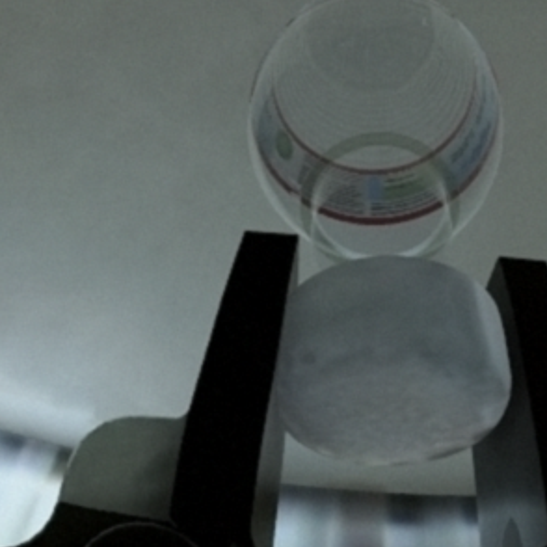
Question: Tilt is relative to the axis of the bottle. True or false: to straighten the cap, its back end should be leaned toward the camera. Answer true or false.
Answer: true
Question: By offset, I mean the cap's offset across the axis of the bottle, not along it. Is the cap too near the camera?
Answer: No
